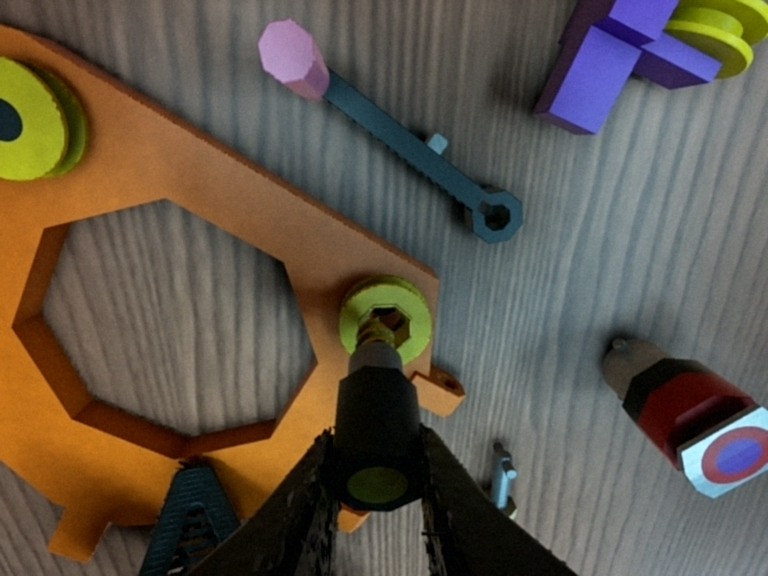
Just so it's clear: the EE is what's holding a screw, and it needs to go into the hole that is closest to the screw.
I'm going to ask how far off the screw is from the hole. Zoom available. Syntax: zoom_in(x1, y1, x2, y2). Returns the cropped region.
zoom_in(280, 230, 480, 430)
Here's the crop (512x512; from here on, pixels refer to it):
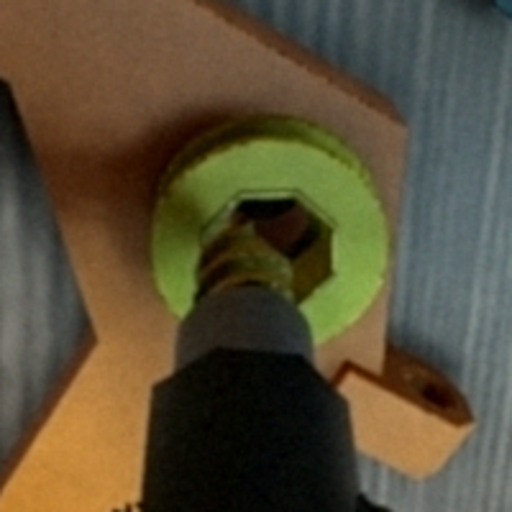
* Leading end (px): x=242, y=257
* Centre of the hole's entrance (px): x=269, y=253
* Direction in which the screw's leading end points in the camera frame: [-0.03, -0.52, 0.85]
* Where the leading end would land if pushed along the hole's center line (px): x=240, y=218
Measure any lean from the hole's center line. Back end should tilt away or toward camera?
toward
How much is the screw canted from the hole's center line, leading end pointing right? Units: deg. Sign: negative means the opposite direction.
1
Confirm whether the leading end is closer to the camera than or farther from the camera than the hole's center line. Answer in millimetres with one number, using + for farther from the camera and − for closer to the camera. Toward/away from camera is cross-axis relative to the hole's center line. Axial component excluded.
-5.9
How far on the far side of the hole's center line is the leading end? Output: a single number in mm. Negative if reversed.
-5.9
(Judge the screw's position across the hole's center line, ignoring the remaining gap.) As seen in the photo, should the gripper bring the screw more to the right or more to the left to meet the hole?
It should bring it more to the right.
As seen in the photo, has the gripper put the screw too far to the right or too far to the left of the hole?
It has put it too far to the left.
